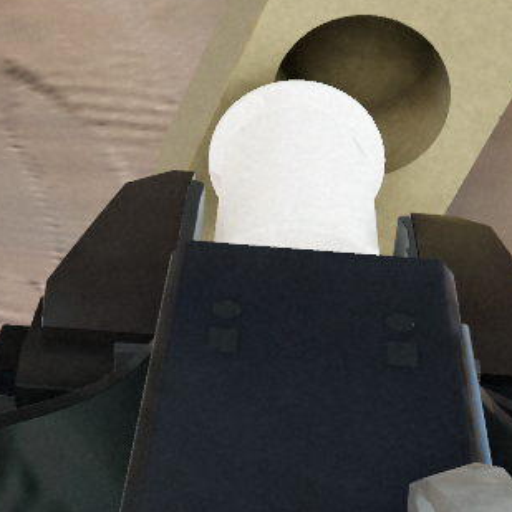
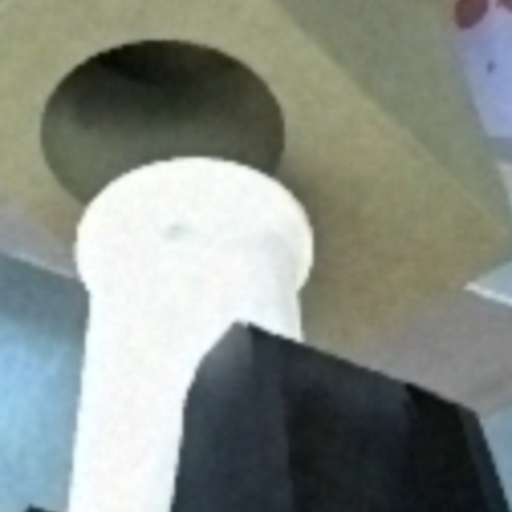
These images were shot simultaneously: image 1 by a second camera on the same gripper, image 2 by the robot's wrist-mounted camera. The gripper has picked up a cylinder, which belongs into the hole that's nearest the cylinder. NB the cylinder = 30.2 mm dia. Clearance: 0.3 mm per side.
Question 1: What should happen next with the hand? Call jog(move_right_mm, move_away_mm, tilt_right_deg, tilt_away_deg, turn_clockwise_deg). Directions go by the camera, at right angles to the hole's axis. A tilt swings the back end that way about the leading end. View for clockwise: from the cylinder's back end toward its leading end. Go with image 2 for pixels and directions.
jog(-4.3, -14.1, 0, -1, 0)
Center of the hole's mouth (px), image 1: (361, 98)
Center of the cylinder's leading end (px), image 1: (296, 159)
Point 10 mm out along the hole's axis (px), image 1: (364, 123)
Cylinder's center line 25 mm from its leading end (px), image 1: (296, 231)
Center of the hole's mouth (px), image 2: (163, 138)
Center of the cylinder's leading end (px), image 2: (194, 244)
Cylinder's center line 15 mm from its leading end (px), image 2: (194, 342)
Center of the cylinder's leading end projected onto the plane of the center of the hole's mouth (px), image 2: (194, 219)
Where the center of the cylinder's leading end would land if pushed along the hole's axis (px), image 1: (296, 148)
